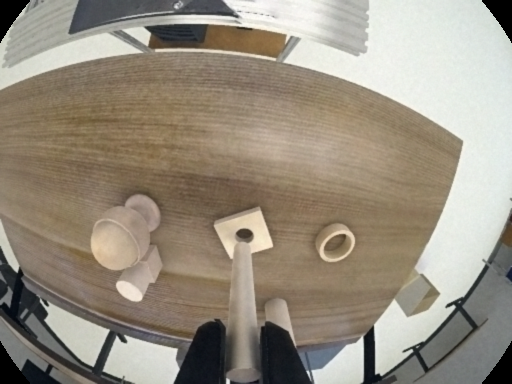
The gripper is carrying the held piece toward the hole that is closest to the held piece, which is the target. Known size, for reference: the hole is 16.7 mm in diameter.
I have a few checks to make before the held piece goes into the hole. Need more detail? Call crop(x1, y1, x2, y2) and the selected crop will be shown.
crop(190, 190, 310, 310)
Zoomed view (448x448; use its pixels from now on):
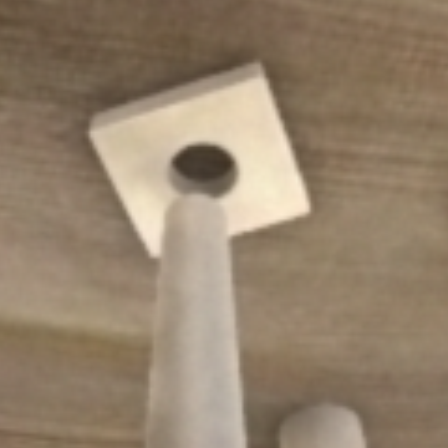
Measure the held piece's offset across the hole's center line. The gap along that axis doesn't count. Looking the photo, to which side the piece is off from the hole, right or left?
Left
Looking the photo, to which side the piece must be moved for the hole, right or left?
Right
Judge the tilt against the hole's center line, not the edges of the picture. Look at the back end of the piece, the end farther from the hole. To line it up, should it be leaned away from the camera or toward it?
Away
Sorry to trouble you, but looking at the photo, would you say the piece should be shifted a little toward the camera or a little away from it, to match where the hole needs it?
toward
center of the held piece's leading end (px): (195, 221)
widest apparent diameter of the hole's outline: 68 px
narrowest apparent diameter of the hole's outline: 56 px
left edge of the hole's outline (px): (168, 173)
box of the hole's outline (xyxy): [169, 144, 237, 200]
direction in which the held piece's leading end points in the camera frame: [-0.07, -0.19, 0.98]
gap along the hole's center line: 17 mm
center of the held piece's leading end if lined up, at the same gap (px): (203, 214)
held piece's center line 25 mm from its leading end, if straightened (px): (195, 292)
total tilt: 9.9°
